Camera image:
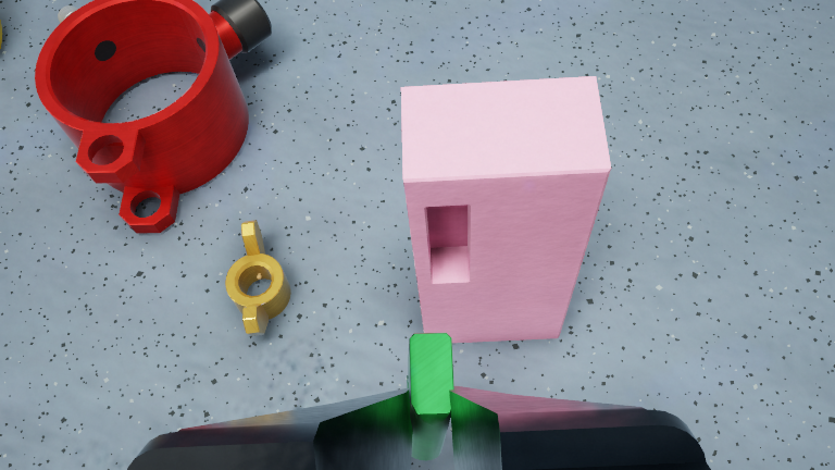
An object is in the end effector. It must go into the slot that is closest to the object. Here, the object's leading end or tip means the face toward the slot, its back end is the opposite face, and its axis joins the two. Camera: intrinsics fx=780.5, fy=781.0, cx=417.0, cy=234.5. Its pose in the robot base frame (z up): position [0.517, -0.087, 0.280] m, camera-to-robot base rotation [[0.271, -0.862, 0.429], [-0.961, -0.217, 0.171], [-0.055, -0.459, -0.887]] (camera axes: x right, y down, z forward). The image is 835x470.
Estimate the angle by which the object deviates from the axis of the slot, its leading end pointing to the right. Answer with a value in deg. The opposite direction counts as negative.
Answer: 0
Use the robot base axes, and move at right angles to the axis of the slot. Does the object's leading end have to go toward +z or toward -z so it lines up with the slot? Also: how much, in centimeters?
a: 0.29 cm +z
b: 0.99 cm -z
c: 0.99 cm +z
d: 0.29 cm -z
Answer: d
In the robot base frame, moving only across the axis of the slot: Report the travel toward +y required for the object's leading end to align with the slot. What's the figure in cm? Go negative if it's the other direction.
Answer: -0.71
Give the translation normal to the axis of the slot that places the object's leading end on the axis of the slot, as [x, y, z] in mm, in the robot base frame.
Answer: [2.2, -7.1, -2.9]
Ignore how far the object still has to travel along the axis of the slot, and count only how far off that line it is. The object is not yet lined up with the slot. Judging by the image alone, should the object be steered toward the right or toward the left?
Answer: Toward the right
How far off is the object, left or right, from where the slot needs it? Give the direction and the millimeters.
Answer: 7.5 mm left
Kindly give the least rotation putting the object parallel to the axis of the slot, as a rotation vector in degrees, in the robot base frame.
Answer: [0, 0, 0]
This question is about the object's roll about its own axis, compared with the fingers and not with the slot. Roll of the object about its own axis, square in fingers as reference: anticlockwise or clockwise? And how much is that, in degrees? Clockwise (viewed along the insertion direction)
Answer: Clockwise, 6 degrees
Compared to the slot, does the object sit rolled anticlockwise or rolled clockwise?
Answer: Clockwise
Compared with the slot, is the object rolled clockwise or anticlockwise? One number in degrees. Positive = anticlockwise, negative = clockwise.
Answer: -5
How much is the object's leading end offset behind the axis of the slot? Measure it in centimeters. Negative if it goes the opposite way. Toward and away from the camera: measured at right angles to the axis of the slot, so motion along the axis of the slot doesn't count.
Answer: -0.28
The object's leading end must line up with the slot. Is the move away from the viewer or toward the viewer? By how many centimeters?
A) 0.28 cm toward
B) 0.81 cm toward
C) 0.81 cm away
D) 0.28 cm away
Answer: D
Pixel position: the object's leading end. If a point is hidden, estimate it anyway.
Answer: (426, 363)
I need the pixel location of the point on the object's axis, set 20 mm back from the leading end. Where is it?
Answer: (429, 440)
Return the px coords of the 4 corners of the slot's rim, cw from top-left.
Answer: (424, 207), (470, 204), (469, 282), (431, 283)
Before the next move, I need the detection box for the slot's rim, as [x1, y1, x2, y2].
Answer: [424, 204, 470, 283]
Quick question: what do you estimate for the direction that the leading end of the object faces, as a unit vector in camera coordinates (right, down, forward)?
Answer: [-0.03, -0.89, 0.46]
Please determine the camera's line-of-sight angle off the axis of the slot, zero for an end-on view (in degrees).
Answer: 64 degrees
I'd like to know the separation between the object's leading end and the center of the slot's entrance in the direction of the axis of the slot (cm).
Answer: 3.46 cm
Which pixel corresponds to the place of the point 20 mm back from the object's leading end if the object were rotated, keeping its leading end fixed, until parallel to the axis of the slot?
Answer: (429, 440)
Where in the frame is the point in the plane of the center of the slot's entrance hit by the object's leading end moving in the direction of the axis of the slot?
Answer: (422, 244)
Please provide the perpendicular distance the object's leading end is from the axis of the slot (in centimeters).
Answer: 0.80 cm
